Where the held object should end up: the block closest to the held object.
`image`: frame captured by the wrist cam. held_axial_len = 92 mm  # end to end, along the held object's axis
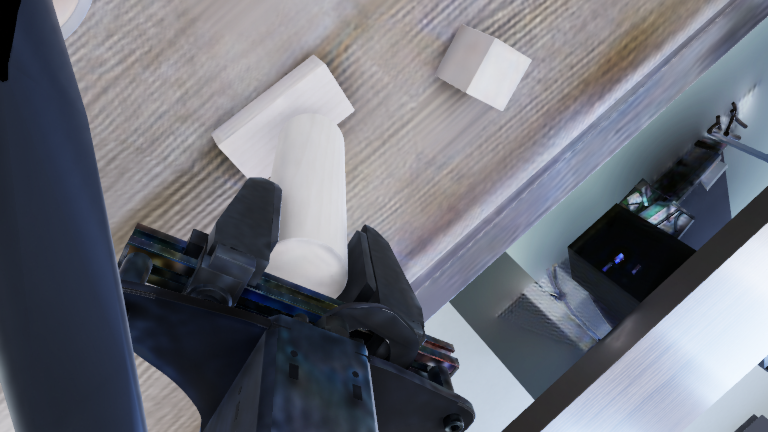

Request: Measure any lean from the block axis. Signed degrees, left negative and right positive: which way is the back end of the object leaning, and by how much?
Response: -23°
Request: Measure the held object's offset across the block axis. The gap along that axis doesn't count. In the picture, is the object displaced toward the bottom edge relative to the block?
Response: Yes
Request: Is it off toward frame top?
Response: No
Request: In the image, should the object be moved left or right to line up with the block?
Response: Left
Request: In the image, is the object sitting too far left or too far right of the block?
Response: Right
